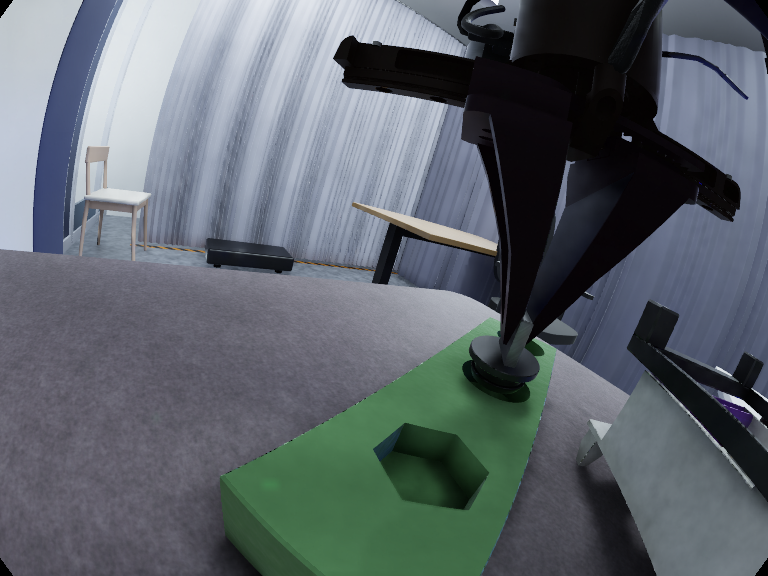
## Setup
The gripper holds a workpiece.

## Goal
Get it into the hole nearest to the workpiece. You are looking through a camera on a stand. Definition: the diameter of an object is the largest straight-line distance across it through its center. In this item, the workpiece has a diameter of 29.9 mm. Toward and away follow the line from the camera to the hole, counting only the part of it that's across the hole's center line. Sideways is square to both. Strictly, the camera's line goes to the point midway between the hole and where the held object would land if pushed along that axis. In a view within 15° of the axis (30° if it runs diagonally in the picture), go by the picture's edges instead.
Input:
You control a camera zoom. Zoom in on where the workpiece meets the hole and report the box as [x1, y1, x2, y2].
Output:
[420, 290, 560, 430]
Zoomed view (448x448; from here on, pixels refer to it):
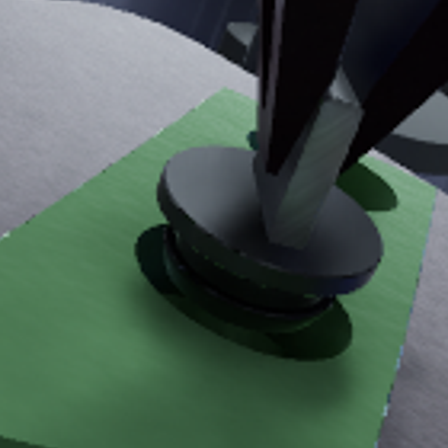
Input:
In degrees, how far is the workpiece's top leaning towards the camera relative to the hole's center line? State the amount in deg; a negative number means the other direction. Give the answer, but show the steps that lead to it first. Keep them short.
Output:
If it were straight, the workpiece would be seen about 66° from end-on
It's seen about 60° from end-on
Its top leans 66 - 60 = 6° closer to the camera, so its bottom points farther from the camera
Final answer: 6
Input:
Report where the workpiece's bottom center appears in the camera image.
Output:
(241, 283)
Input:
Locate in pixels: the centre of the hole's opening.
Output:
(246, 286)
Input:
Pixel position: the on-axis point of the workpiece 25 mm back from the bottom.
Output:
(314, 113)
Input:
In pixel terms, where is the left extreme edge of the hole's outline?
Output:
(140, 234)
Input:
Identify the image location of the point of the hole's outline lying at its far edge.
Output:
(266, 246)
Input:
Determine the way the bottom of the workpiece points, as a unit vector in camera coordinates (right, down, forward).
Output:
[-0.21, 0.91, 0.35]
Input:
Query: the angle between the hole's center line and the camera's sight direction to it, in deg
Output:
66°
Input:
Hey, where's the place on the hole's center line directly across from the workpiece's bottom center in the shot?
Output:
(250, 279)
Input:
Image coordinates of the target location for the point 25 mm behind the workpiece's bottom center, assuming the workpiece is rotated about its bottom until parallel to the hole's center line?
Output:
(322, 111)
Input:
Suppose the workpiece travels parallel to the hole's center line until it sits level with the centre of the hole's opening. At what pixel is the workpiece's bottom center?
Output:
(237, 291)
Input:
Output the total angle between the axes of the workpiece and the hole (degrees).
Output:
6°
